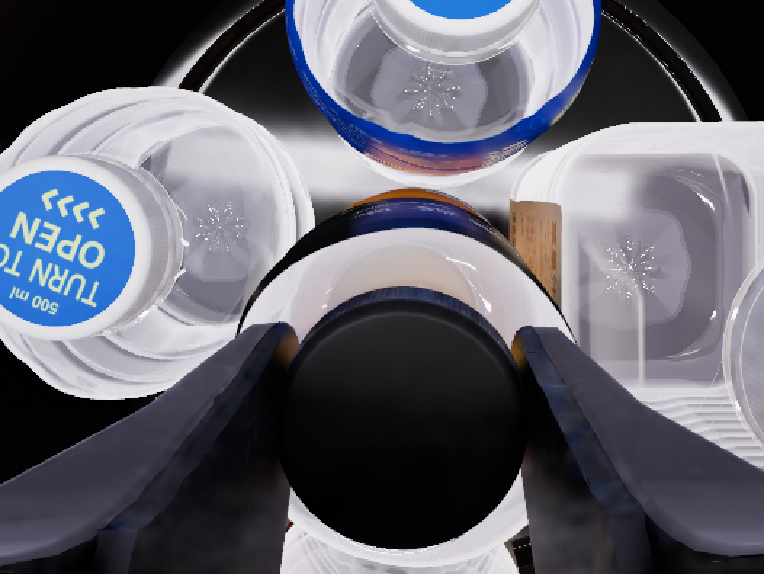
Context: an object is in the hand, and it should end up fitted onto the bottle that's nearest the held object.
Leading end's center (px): (403, 405)
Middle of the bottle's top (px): (396, 464)
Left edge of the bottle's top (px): (299, 464)
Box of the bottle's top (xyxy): [300, 368, 492, 560]
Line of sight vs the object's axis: 13°
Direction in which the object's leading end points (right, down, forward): [0.00, -0.07, 1.00]
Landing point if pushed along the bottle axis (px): (404, 399)
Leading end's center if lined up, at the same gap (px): (395, 472)
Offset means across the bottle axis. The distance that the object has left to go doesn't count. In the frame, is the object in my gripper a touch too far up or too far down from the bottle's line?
up
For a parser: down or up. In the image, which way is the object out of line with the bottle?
up
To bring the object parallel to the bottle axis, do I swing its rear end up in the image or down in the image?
Up
